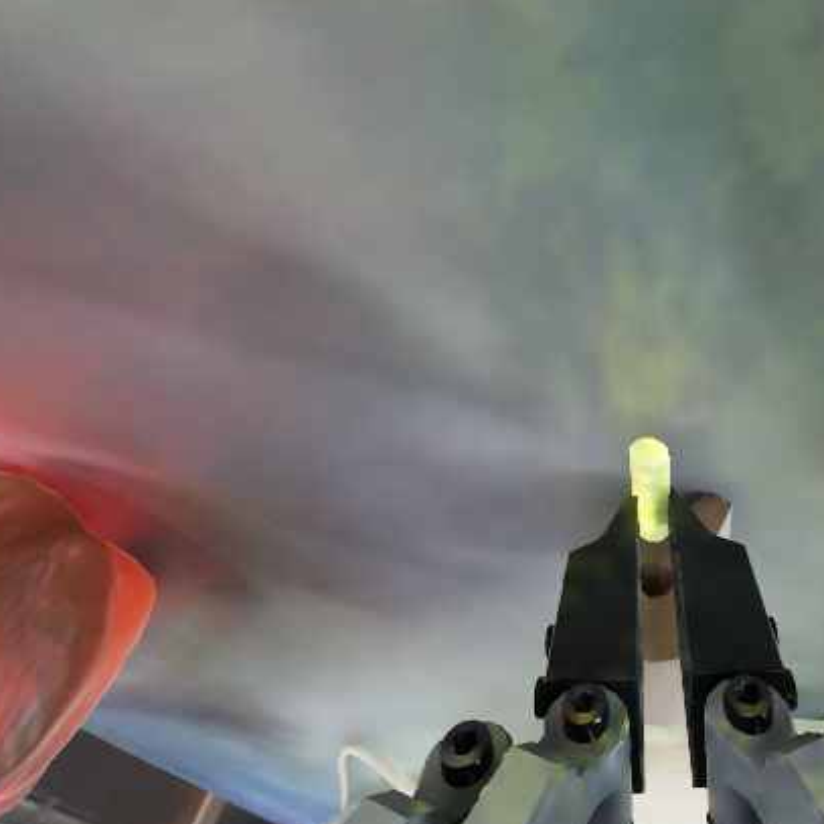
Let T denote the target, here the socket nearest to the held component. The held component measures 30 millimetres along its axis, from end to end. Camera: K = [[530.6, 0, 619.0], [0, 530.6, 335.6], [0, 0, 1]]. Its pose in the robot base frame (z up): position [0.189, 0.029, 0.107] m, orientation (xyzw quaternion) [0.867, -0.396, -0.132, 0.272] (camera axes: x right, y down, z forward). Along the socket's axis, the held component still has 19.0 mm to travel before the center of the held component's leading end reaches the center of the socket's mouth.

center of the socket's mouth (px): (654, 579)
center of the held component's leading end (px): (653, 530)
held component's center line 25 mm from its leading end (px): (650, 461)
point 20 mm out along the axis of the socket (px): (652, 534)
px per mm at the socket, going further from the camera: 3.6
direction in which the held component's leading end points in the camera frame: [0.07, 0.82, 0.57]
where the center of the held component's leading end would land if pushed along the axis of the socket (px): (655, 573)
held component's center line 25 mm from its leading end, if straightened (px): (650, 462)

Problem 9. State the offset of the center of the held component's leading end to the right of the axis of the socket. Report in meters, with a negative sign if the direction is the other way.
+0.0003

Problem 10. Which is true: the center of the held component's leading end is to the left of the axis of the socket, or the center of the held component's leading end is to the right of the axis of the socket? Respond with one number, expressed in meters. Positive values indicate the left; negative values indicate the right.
-0.0003

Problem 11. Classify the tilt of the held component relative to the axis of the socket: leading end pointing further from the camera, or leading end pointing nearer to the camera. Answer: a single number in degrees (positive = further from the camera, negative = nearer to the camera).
-0.6

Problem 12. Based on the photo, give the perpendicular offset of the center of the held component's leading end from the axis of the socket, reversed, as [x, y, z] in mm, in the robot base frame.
[-0.2, 0.2, 1.6]

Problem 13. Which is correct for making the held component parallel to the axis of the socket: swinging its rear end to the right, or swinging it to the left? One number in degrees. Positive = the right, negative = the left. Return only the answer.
+0.1

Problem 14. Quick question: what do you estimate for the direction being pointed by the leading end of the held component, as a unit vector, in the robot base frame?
[-0.71, -0.70, 0.01]

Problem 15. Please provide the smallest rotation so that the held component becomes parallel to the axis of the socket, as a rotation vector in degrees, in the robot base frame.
[0, 0, 0]

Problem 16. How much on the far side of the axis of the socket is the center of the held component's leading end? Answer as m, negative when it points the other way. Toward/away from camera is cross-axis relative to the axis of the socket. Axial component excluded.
+0.0016

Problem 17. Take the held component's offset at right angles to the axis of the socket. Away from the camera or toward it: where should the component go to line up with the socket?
Toward it
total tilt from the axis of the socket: 0.7°
